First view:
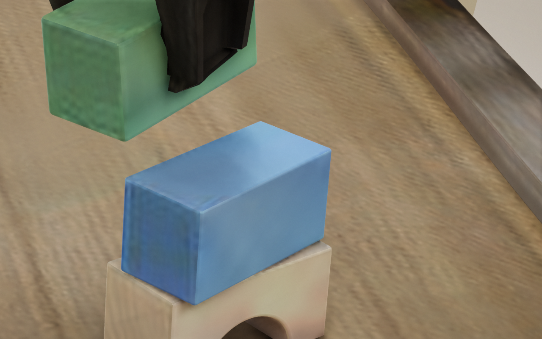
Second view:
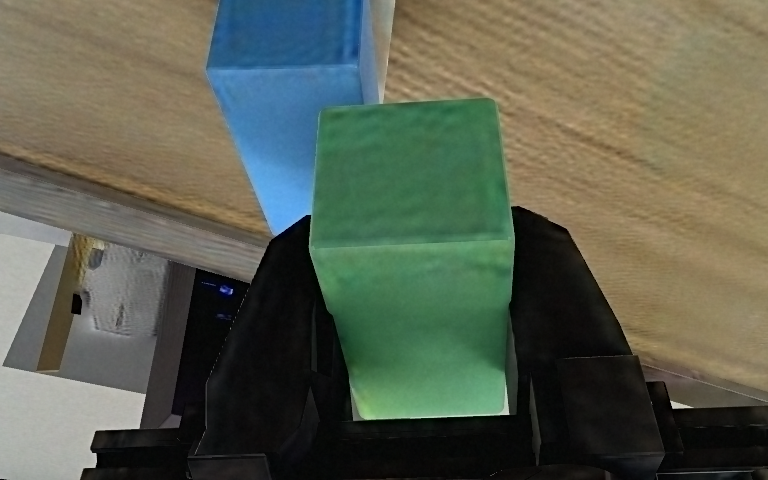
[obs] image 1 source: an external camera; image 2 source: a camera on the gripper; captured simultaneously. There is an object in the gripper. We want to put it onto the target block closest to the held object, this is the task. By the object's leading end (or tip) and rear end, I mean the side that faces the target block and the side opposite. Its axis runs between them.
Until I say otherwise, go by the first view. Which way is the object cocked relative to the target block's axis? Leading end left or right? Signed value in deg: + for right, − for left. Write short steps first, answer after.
Leading end at (155, 90)
20 mm back along its center line: (151, 24)
If it were straight, that would be at (158, 23)
The difference has a component of 7.3 px left
At about 3.65 px/mm, that's 7.3 / 3.65 = 2.0 mm
Its rear end leans asin(2.0 / 20) = 6° that way, so its leading end points right
So: 6

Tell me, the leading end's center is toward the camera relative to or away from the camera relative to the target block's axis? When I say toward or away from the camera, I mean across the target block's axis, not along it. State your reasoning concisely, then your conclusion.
The first view: leading end at (155, 90), target block at (230, 162)
The second view: leading end at (417, 210), target block at (307, 164)
Let g be the gap along the axis, d the offset away from the first view's camera, and s the offset to the right in the first view
s ≈ -22.2 mm
In the first view it looks 18.8 mm out along the axis: 0.91 g + 0.42 d + 0.01 s = 18.8
In the second view it looks 21.8 mm across the axis (right is positive): 0.79 d - 0.61 s = 21.8
Solving: g = 16.1 mm, d = 10.5 mm
So: Away

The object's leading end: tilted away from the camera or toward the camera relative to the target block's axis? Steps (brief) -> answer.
If it were straight, the object would be seen about 67° from end-on
It's seen about 63° from end-on
Its rear end leans 67 - 63 = 4° toward the camera, so its leading end points away from the camera
So: Away

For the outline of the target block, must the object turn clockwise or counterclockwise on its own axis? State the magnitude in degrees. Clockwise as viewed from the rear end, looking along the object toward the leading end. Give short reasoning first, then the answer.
Across its leading end, its midline runs from (115, 76) to (195, 103)
Matched to the target block, that would run from (116, 76) to (194, 104)
So it's rolled about 1° counterclockwise
So: Clockwise, 1 degree
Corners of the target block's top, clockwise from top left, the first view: (121, 177), (257, 118), (334, 148), (201, 212)
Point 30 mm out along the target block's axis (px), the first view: (237, 63)
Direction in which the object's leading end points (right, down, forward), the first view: [0.03, 0.87, 0.48]
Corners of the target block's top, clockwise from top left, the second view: (202, 70), (357, 64), (385, 235), (271, 237)
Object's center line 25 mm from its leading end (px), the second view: (421, 323)
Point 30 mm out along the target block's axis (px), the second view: (295, 291)
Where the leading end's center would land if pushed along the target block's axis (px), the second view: (418, 144)
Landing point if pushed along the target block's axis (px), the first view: (152, 142)

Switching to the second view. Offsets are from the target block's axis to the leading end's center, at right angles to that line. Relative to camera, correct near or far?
Far

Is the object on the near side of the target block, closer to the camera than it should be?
Yes
